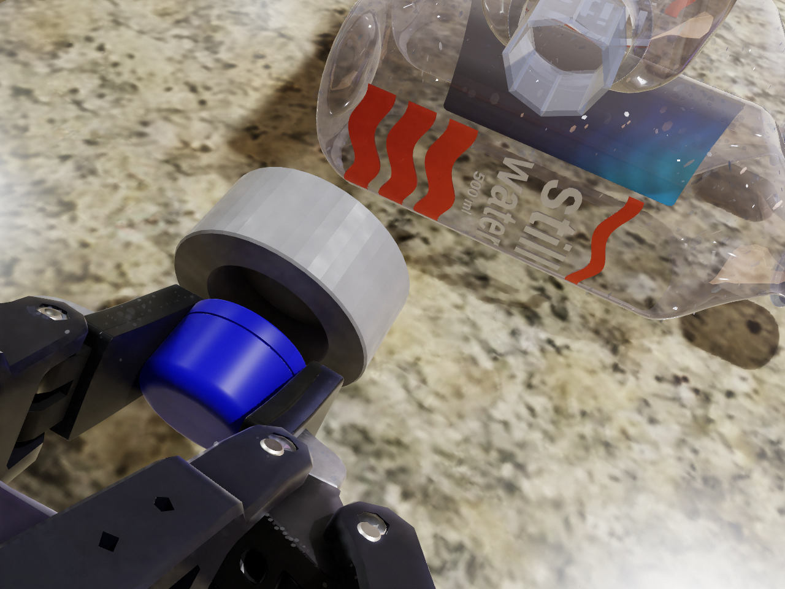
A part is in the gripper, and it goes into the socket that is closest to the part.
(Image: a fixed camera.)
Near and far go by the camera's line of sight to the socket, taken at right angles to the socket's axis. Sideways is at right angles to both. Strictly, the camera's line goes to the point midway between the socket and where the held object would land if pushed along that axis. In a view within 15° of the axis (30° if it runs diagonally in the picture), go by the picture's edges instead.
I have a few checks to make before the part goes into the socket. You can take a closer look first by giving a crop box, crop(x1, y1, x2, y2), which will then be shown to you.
crop(120, 140, 420, 440)
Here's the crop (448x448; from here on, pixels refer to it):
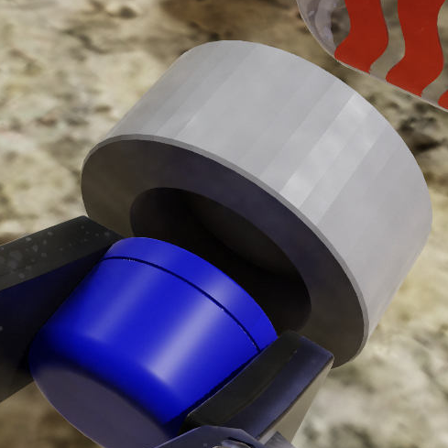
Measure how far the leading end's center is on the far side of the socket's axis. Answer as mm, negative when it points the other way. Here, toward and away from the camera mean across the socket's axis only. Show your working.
Leading end at (194,307), socket at (219,265)
Gap along the axis ≈ 9.5 mm
Pushed straight in, it lands at (229,261)
Its miss has a component of 9.3 px towards the camera
Scale that way ≈ 3.12 px/mm
Offset = 9.3 / 3.12 = 3.0 mm
Final answer: -3.0
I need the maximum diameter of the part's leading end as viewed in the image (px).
203 px
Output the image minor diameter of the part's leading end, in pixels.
86 px
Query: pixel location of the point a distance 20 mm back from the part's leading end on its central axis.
(111,418)
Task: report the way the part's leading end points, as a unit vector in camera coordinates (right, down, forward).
[0.43, -0.69, 0.58]
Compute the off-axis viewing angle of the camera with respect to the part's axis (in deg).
65°
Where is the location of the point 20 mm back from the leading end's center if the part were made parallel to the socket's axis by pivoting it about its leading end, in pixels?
(111,417)
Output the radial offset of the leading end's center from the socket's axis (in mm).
3.1 mm
